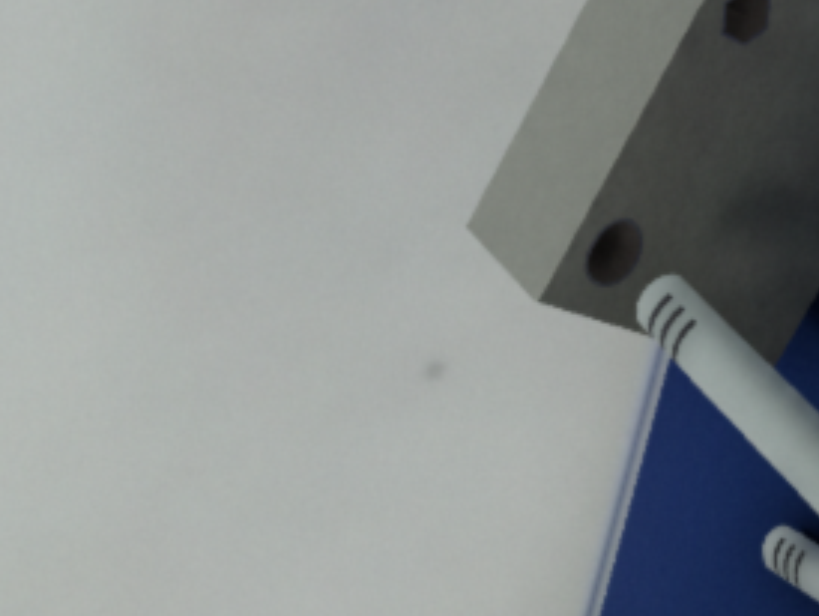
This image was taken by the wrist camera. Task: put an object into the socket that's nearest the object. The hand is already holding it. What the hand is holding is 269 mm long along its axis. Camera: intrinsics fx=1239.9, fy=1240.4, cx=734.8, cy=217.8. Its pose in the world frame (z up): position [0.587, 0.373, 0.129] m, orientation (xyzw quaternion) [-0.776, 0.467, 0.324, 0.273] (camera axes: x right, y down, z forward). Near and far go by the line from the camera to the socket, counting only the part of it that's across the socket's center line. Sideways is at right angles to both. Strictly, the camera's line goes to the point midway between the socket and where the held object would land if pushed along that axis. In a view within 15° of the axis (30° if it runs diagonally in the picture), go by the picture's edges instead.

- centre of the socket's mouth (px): (615, 253)
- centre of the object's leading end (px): (656, 296)
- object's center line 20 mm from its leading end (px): (754, 389)
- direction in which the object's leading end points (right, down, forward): [-0.59, -0.48, 0.64]

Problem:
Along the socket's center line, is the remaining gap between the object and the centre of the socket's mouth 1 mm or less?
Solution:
no
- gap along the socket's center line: 17.9 mm
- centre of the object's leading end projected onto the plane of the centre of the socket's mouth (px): (589, 234)

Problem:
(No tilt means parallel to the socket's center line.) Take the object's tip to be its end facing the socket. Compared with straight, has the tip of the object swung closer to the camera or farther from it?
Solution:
closer

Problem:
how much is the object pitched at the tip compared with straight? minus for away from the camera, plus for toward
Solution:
+7°

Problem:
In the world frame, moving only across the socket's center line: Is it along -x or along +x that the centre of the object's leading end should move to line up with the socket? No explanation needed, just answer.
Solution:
-x

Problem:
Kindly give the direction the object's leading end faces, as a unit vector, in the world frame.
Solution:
[0.07, 0.99, 0.10]

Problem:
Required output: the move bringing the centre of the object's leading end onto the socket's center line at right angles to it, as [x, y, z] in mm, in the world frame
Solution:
[-2.2, 0.0, -5.1]

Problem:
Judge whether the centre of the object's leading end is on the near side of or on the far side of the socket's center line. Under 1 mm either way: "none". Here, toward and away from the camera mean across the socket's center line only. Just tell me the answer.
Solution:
near side

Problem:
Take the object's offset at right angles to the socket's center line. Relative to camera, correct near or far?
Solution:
Far
